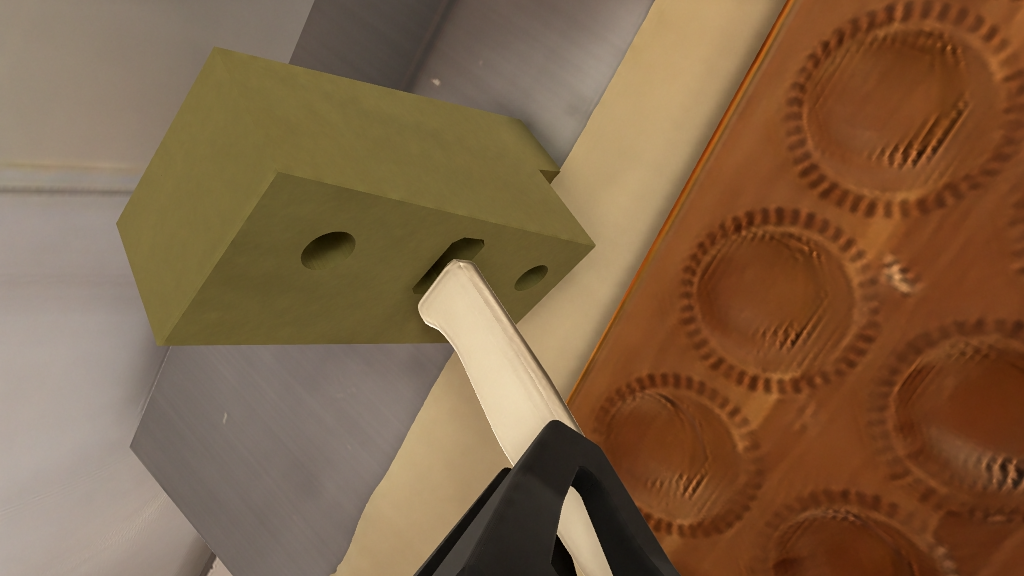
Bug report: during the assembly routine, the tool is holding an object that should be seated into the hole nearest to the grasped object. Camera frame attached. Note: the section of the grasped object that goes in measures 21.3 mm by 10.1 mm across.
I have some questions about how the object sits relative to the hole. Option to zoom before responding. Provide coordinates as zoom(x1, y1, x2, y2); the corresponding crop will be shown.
zoom(330, 150, 630, 450)
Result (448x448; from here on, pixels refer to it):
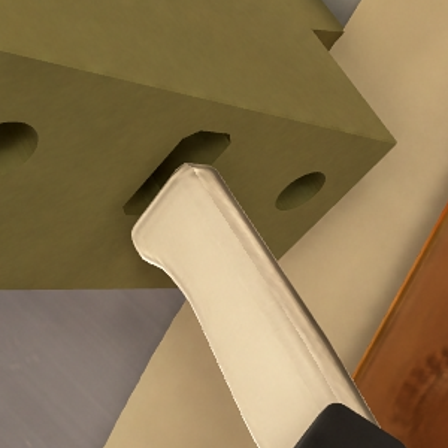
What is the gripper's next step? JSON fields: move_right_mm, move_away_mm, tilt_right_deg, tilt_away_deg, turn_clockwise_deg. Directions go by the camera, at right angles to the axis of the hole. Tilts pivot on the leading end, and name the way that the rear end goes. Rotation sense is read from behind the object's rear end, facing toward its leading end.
{"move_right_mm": 3.4, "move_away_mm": -1.8, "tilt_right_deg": 0, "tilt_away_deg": 6, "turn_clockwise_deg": 3}
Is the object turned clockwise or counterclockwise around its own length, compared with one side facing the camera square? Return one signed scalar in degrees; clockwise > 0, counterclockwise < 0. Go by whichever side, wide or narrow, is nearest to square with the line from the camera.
-35
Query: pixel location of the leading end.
(168, 196)
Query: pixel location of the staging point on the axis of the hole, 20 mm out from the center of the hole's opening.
(227, 257)
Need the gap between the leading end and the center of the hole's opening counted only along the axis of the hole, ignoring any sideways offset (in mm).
2.0 mm
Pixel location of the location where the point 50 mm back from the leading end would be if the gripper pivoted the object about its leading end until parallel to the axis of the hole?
(303, 419)
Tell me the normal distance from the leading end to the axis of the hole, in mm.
3.9 mm
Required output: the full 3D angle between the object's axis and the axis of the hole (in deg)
6°
